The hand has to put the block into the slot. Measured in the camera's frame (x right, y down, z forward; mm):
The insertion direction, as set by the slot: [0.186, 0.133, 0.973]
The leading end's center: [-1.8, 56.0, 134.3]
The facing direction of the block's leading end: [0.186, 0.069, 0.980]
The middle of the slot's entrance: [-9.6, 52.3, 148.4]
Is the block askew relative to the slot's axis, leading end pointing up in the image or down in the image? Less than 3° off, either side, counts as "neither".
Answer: up
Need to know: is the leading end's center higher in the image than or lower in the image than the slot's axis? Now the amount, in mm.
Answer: lower, 5.5 mm
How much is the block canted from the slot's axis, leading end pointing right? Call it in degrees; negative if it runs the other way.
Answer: 0
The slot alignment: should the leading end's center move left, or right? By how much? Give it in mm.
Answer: left, 10.2 mm
